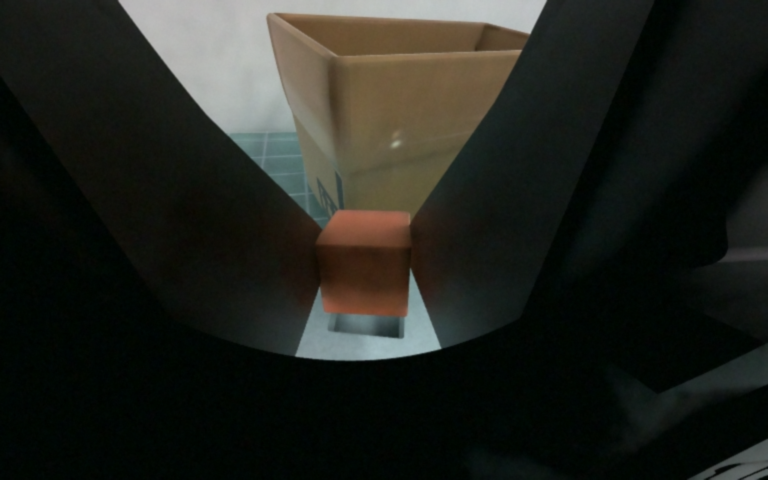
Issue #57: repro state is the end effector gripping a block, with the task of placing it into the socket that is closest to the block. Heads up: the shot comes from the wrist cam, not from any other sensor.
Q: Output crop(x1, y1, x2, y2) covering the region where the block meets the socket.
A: crop(230, 190, 440, 400)
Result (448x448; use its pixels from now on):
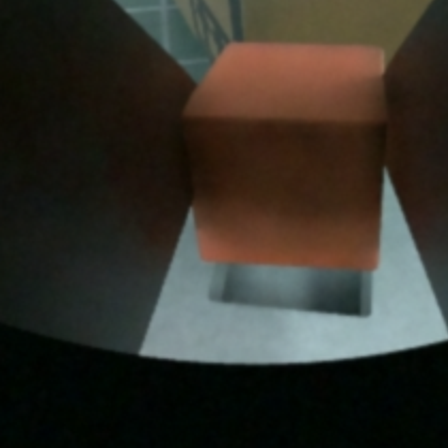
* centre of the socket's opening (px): [298, 233]
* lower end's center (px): [299, 209]
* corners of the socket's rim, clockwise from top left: [238, 163], [373, 178], [371, 318], [206, 300]
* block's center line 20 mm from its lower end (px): [296, 135]
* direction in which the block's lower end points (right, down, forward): [0.00, 0.88, 0.48]
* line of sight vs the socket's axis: 26°
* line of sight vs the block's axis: 49°
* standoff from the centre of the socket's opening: 13 mm
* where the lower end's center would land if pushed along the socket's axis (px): [297, 233]
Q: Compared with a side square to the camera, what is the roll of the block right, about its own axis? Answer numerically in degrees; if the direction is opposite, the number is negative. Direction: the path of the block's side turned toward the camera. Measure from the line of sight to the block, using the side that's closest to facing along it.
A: -9
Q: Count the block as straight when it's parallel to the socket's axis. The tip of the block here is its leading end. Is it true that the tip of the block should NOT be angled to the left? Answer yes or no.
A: no
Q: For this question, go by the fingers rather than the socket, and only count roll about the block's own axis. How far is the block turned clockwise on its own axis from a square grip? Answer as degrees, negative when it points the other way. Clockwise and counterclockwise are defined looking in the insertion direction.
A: 8
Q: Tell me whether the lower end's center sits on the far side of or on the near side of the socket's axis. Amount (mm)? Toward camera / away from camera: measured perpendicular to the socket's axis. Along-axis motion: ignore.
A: 0 mm
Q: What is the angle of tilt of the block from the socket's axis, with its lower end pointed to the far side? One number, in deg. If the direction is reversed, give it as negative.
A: -21
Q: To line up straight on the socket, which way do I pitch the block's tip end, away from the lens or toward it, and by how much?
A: Away from the lens, 21°
